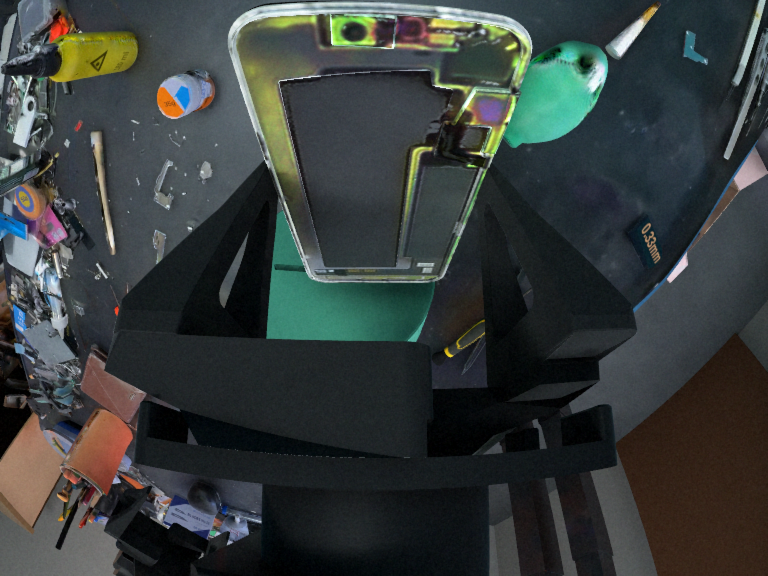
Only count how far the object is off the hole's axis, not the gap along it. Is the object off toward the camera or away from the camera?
toward the camera
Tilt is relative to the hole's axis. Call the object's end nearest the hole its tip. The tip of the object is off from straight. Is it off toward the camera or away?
away
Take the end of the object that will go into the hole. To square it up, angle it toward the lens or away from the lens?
Toward the lens
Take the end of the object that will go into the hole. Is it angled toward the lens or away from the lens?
Away from the lens
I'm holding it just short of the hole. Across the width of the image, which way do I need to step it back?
To the left.
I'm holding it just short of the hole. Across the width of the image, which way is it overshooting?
To the right.
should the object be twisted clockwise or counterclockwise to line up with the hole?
clockwise
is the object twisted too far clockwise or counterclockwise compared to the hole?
counterclockwise
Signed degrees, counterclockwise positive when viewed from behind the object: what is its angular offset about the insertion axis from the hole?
+5
